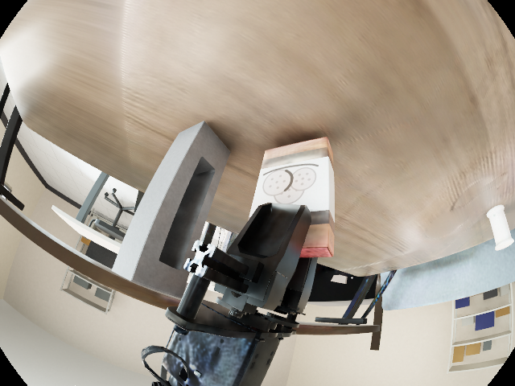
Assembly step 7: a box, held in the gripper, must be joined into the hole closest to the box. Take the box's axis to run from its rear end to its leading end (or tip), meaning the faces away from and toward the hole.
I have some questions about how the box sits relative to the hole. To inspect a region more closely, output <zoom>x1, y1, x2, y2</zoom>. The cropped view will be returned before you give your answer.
<zoom>100, 106, 380, 386</zoom>
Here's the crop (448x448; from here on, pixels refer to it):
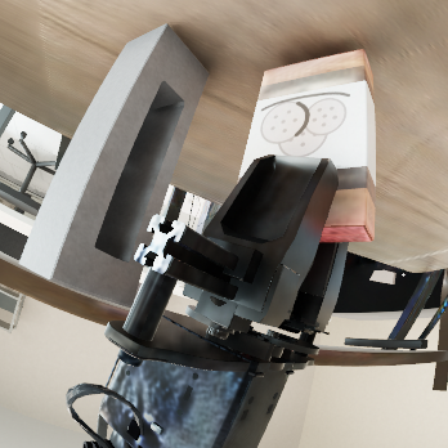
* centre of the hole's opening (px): (144, 164)
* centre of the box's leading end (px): (257, 146)
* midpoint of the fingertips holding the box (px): (314, 176)
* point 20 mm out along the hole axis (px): (180, 159)
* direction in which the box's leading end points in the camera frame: [-0.86, 0.12, 0.49]
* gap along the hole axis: 34 mm
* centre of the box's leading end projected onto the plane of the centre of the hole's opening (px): (193, 154)
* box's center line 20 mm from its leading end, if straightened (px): (302, 140)
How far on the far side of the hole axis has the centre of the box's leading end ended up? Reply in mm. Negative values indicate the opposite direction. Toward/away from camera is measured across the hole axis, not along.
30
